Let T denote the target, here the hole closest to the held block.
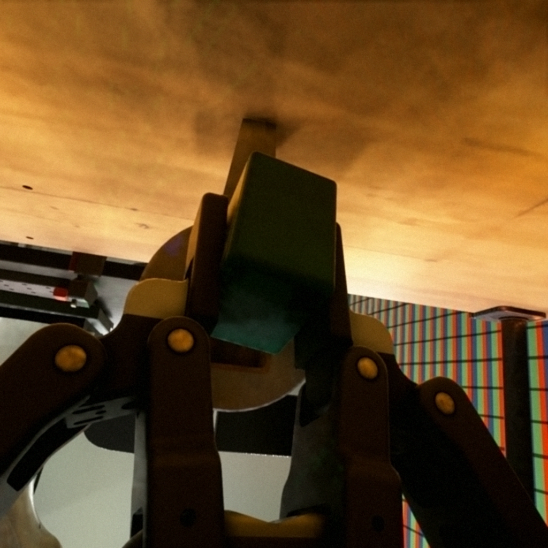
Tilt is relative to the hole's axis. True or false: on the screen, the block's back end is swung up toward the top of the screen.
True
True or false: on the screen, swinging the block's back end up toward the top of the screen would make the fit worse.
True
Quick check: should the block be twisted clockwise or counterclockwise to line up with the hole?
counterclockwise
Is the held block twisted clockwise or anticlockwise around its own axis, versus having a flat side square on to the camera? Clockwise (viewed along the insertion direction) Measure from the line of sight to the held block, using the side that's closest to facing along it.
Anticlockwise
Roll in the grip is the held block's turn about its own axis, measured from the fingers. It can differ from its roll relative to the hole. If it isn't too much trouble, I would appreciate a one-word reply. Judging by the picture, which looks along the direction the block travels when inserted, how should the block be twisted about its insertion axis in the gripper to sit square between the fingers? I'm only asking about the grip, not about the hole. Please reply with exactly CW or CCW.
CCW
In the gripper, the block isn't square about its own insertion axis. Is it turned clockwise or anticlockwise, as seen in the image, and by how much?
clockwise, 7°
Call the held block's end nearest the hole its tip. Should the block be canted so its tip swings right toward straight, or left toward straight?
Right
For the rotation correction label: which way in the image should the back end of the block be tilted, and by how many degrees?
Left, 12°
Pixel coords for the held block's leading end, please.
(245, 290)
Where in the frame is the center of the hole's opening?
(235, 309)
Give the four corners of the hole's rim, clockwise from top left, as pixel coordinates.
(205, 252), (277, 262), (266, 368), (189, 359)
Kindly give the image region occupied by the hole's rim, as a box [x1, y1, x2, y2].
[189, 252, 277, 368]
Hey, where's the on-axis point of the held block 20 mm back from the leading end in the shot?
(268, 251)
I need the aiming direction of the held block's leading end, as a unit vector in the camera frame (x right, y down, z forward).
[-0.36, 0.55, 0.75]
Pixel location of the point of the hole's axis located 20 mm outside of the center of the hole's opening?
(240, 299)
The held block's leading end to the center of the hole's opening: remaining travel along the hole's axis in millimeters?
Hard to tell when looking along the axis: about 28 to 45 mm. A look from the side would help.
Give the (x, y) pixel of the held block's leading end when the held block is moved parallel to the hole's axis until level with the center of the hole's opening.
(236, 308)
